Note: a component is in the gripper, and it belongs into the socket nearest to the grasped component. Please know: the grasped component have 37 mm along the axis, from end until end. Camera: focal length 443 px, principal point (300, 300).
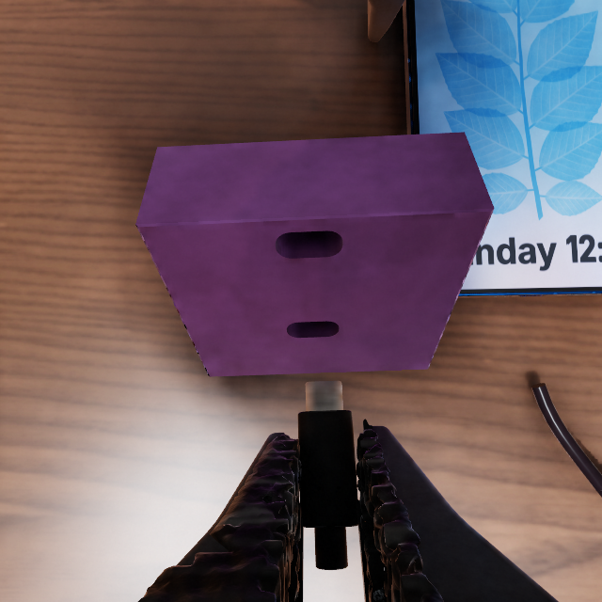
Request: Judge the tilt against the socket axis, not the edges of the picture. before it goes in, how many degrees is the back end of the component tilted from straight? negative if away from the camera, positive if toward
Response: -15°
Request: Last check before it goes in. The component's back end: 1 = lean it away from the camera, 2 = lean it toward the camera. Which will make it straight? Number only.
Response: 2
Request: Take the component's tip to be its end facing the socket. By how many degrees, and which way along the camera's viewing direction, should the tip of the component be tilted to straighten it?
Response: 15° away from the camera
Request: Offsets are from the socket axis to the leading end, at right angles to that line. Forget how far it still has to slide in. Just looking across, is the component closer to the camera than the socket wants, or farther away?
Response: closer
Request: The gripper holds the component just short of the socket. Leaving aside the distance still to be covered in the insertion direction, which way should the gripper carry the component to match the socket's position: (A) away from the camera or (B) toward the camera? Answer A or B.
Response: A
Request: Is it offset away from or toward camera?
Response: Toward
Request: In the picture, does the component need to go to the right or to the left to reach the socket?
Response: It needs to go to the left.
